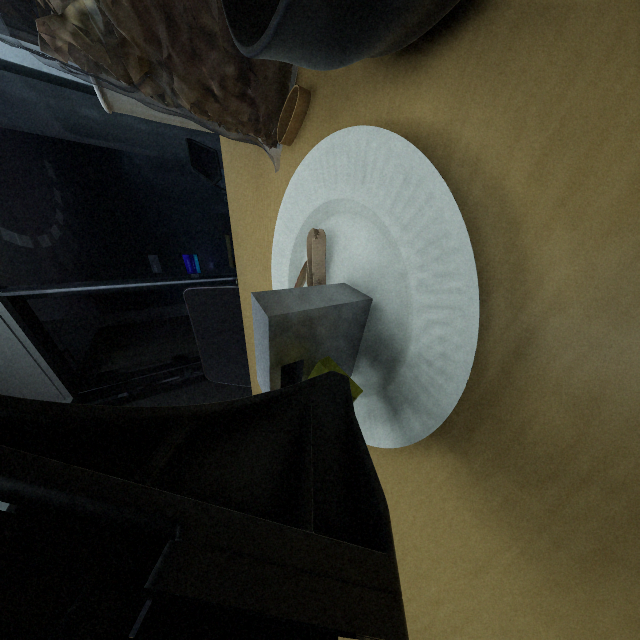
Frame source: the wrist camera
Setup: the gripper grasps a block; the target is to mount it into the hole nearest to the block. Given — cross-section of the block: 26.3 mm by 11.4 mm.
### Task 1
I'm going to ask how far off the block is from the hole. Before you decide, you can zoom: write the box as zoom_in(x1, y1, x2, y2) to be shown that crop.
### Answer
zoom_in(250, 310, 370, 430)
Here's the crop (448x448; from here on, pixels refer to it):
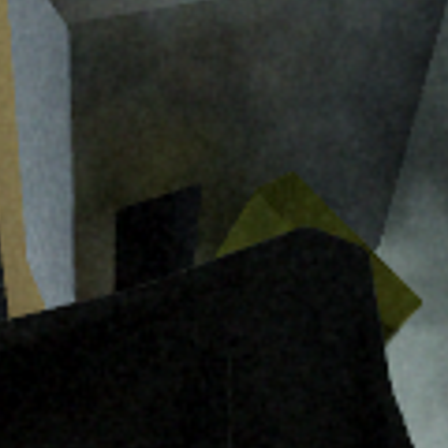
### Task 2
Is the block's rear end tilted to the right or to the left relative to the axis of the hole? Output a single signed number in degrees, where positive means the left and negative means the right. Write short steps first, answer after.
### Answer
Leading end at (245, 224)
10 mm back along its center line: (281, 264)
If it were straight, that would be at (274, 262)
The difference has a component of 6.0 px to the right
At about 5.63 px/mm, that's 6.0 / 5.63 = 1.1 mm
Its rear end leans asin(1.1 / 10) = 6° that way, so its leading end points to the left
So: -6
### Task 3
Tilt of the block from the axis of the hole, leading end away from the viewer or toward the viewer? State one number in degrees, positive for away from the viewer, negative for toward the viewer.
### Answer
-18
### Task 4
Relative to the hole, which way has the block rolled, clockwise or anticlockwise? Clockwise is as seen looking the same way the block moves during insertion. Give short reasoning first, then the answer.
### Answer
Across its leading end, its midline runs from (218, 268) to (275, 176)
Matched to the hole, that would run from (229, 261) to (264, 183)
So it's rolled about 14° clockwise
So: clockwise
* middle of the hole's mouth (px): (156, 258)
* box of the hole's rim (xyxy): [113, 182, 202, 331]
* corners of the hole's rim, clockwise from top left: (114, 210), (202, 182), (191, 299), (113, 331)
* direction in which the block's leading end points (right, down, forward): [-0.66, -0.61, 0.43]
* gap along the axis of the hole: 4.9 mm
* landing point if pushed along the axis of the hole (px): (232, 207)
